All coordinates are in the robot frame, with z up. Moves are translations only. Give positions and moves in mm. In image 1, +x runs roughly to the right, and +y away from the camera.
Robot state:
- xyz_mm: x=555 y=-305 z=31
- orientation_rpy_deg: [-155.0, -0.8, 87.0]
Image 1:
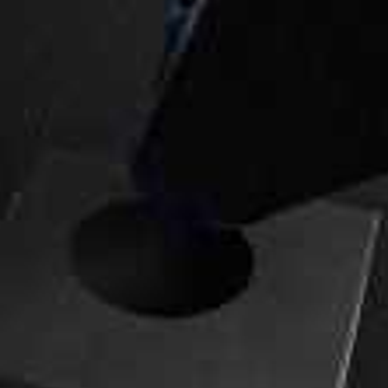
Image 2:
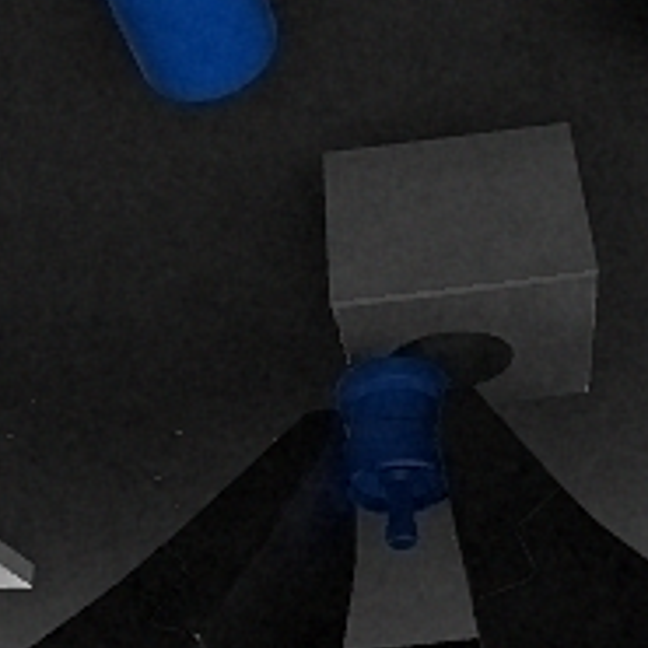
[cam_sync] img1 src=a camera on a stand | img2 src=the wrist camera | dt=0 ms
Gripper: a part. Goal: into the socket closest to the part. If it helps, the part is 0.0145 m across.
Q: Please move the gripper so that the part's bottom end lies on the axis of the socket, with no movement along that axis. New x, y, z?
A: x=552 y=-312 z=31
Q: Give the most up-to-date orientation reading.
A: [-155.0, -0.8, 87.0]
